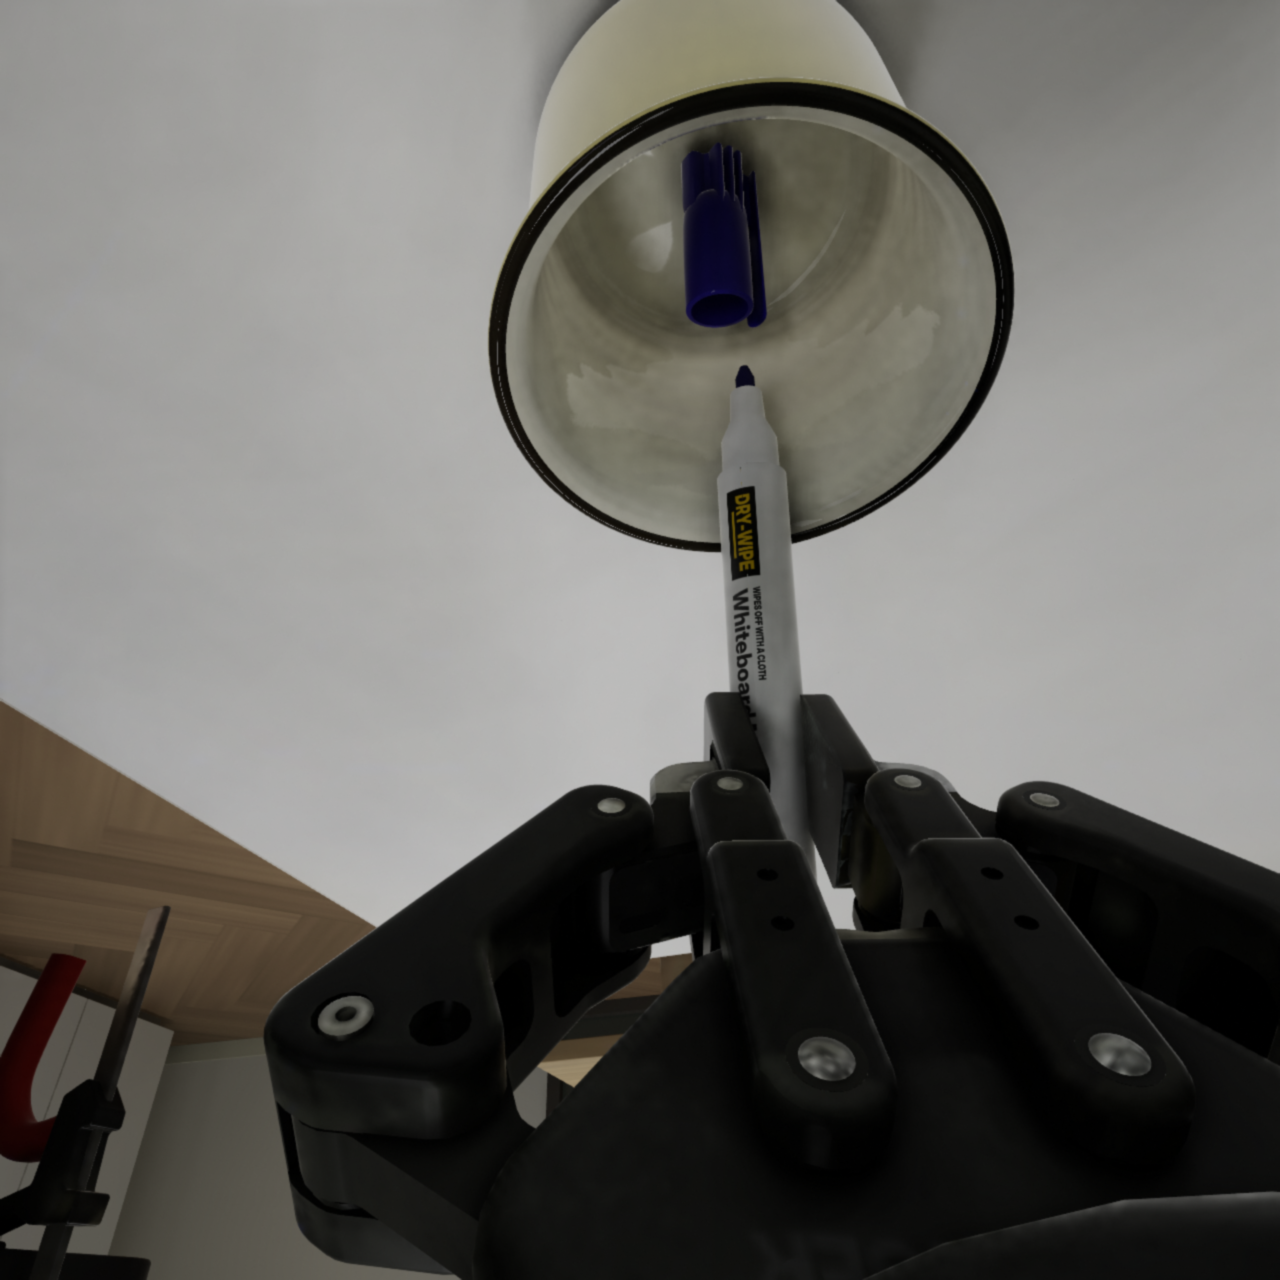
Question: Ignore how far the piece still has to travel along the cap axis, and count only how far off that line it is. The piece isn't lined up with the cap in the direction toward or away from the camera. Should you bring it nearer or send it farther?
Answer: Nearer

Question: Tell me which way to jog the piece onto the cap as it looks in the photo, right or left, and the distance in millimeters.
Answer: Left, 5 millimeters

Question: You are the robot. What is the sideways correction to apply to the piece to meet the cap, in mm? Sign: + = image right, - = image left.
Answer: -5 mm

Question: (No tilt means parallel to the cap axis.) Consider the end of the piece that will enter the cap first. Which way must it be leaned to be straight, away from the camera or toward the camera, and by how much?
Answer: Toward the camera, 7°
